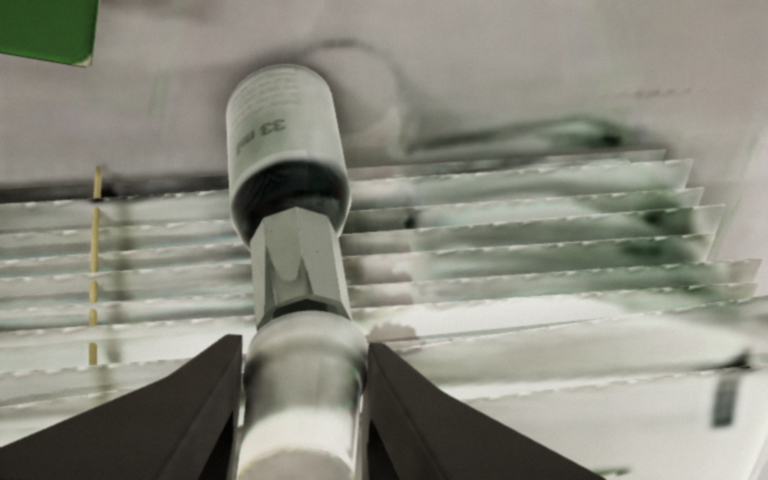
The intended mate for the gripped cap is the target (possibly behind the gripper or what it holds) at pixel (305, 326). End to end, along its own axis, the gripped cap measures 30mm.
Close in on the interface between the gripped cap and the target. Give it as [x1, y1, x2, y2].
[210, 190, 500, 480]
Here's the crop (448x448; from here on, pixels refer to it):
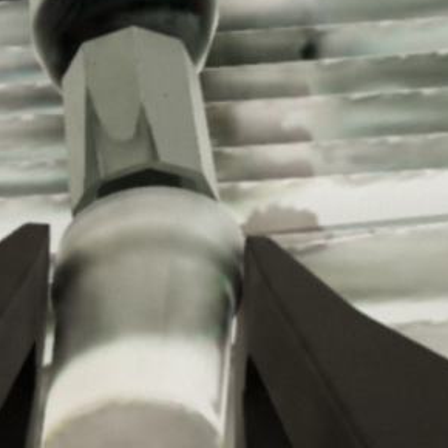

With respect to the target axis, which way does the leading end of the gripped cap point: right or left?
Right

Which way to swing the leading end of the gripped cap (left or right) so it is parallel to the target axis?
Left

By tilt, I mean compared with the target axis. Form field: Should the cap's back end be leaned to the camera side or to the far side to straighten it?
The back end should be leaned 6° to the far side.

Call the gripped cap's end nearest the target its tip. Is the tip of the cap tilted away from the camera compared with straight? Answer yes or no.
yes

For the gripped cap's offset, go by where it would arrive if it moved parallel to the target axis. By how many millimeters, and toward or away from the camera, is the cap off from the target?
2.6 mm away from the camera.

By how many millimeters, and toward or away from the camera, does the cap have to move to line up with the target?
2.6 mm toward the camera.

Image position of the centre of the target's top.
[146, 211]

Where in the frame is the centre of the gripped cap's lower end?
[151, 249]

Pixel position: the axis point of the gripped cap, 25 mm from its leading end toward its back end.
[135, 419]

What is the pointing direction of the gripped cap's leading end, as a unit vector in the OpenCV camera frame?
[0.00, -0.60, 0.80]

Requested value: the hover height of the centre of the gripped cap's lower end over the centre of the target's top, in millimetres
3.6 mm

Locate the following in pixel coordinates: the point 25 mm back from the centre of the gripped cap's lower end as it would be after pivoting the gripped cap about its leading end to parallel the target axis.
[175, 432]

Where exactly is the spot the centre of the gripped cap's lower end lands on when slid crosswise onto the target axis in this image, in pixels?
[149, 234]

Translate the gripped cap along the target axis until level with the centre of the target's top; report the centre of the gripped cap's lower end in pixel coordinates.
[148, 226]
